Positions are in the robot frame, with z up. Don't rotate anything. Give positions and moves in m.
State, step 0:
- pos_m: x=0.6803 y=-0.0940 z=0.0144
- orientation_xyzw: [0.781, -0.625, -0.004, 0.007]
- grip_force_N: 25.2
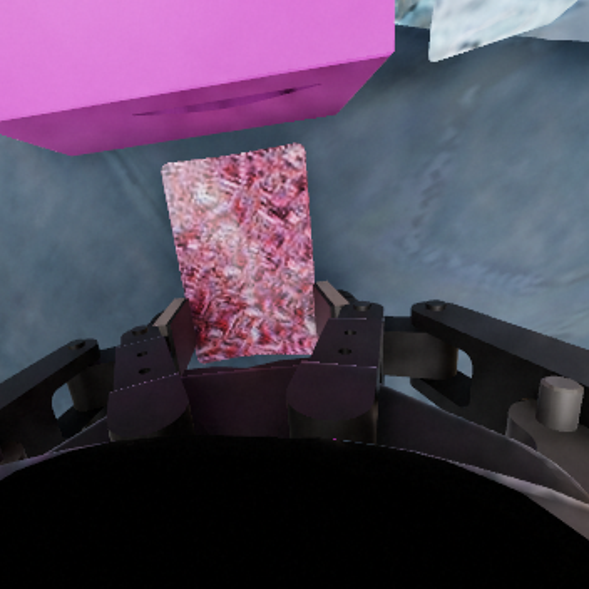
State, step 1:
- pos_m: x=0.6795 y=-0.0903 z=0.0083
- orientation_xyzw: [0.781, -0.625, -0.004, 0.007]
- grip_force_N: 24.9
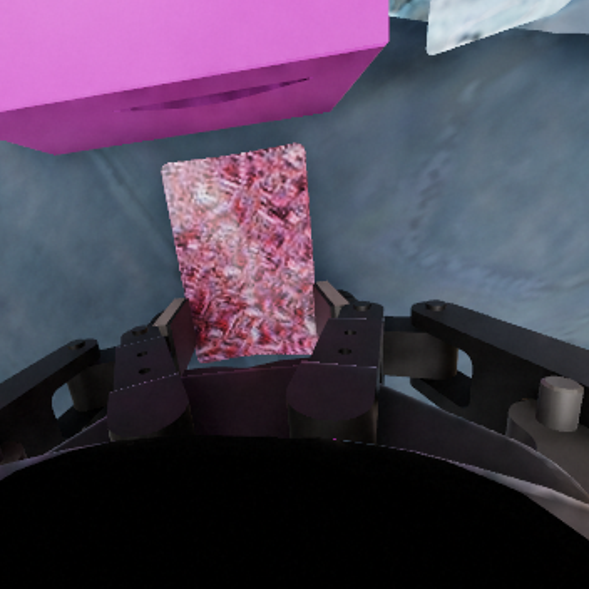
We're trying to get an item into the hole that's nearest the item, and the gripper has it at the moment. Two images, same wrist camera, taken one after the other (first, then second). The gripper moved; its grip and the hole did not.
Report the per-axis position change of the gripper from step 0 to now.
x=-0.0008 y=0.0037 z=-0.0061
